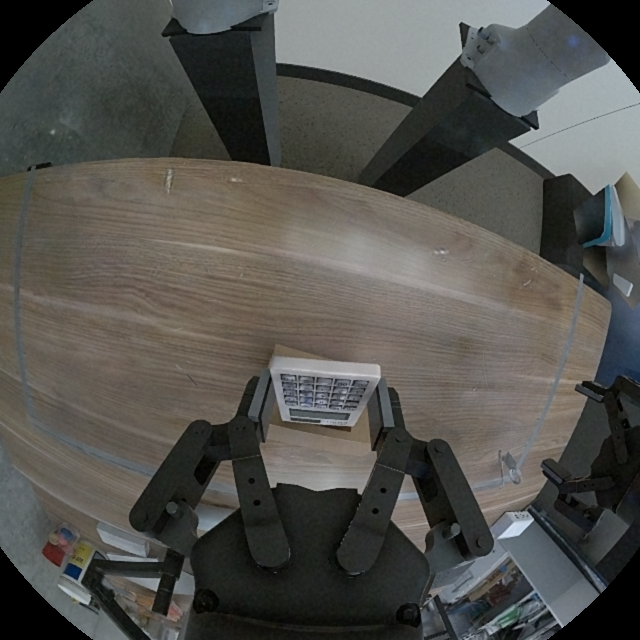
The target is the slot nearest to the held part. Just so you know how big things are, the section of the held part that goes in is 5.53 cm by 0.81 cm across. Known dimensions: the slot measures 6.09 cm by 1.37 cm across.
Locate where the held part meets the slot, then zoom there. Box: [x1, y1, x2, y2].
[210, 290, 440, 520]
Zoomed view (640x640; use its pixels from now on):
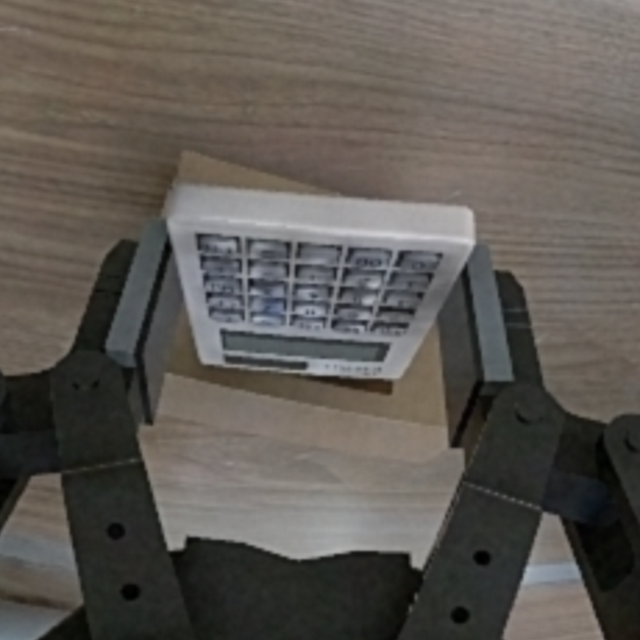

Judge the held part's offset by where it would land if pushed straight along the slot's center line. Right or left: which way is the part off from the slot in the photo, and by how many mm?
Left, 6.9 mm

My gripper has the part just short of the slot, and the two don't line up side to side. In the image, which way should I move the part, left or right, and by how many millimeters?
Right, 6.9 mm

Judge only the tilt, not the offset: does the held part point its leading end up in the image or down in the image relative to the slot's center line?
Up

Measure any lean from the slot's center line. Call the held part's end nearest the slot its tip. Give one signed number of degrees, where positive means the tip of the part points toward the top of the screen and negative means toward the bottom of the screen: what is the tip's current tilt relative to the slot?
7

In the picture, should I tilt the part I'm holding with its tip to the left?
Yes

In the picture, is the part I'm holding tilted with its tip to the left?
No

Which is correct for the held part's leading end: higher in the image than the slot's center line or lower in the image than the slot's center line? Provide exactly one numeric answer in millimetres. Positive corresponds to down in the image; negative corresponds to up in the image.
+10.3
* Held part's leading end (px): (301, 360)
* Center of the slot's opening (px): (302, 358)
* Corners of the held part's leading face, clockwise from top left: (204, 338), (399, 354), (399, 380), (200, 364)
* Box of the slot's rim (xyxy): [202, 316, 394, 396]
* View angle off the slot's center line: 30 degrees
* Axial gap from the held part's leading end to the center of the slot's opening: 20.0 mm
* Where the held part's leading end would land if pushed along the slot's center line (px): (280, 386)
